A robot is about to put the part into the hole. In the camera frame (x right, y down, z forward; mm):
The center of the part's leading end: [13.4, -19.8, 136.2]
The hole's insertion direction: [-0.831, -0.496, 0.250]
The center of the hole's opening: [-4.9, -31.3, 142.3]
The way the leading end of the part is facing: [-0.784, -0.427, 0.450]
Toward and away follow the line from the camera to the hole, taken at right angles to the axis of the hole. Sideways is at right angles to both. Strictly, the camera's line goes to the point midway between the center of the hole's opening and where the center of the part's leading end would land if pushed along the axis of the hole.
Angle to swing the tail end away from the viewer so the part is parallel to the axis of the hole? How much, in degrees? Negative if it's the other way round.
12
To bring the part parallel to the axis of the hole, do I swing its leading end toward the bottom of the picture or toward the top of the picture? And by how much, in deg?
Up, 4 degrees
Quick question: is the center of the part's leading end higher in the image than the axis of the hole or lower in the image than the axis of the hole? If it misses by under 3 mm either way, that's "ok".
ok
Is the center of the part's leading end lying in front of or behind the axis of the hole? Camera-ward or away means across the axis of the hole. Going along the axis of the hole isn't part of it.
In front
